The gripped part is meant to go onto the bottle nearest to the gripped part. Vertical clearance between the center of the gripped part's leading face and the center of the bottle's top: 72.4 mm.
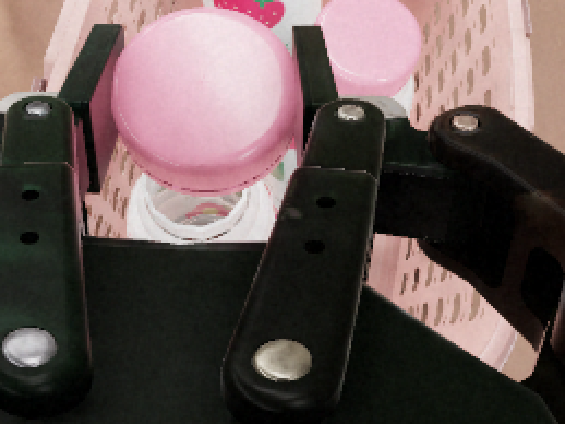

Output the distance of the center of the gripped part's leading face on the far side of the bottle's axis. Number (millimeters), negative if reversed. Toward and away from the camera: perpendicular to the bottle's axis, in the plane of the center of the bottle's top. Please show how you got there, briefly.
Leading end at [207, 113], bottle at [194, 180]
Gap along the axis ≈ 72.4 mm
Pushed straight on, it lands at [214, 198]
Its miss has a component of 20.2 px towards the camera
Scale that way ≈ 2.93 px/mm
Offset = 20.2 / 2.93 = 6.9 mm
Final answer: -6.9

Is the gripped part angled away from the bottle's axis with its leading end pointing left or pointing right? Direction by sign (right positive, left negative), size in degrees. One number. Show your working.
Leading end at [207, 113]
10 mm back along its center line: [205, 95]
If it were straight, that would be at [206, 95]
The difference has a component of 0.8 px left
At about 4.7 px/mm, that's 0.8 / 4.7 = 0.2 mm
Its back end leans asin(0.2 / 10) = 1° that way, so its leading end points right
Final answer: +1

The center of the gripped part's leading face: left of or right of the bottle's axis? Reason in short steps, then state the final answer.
Leading end at [207, 113], bottle at [194, 180]
Gap along the axis ≈ 72.4 mm
Pushed straight on, it lands at [214, 198]
Its miss has a component of 17.4 px right
Scale that way ≈ 3.19 px/mm
Offset = 17.4 / 3.19 = 5.5 mm
Final answer: right

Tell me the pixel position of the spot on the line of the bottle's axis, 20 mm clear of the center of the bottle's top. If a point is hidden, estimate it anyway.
[191, 160]

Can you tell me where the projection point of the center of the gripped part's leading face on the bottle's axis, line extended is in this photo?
[180, 88]

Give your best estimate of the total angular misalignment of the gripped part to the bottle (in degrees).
1
